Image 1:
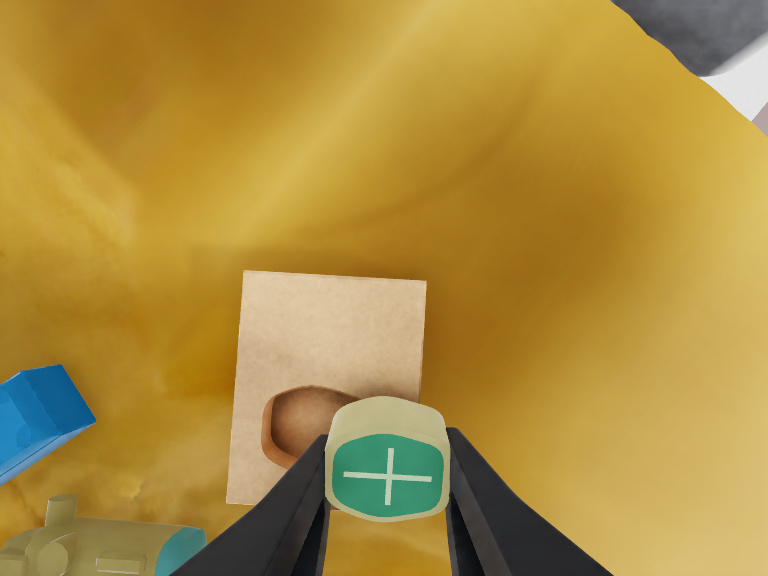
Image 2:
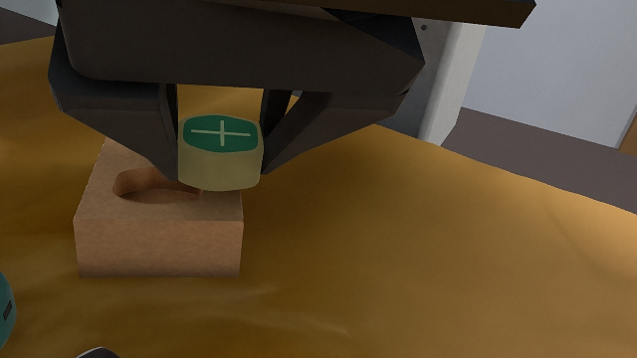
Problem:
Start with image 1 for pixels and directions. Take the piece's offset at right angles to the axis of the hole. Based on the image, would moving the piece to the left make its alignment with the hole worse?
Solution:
No
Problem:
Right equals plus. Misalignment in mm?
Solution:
19.8 mm
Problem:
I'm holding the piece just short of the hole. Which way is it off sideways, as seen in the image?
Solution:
Right.
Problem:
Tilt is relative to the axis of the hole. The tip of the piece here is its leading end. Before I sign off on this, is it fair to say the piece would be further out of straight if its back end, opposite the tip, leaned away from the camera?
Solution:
Yes
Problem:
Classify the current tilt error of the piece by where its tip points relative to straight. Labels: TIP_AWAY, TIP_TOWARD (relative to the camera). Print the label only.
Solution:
TIP_TOWARD
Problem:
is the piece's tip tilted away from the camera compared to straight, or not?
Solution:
no
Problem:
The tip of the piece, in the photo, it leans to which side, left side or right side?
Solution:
left
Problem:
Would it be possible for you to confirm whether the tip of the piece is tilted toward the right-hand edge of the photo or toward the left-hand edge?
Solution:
It is tilted toward the left-hand edge.
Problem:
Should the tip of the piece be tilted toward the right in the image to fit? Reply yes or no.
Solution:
yes
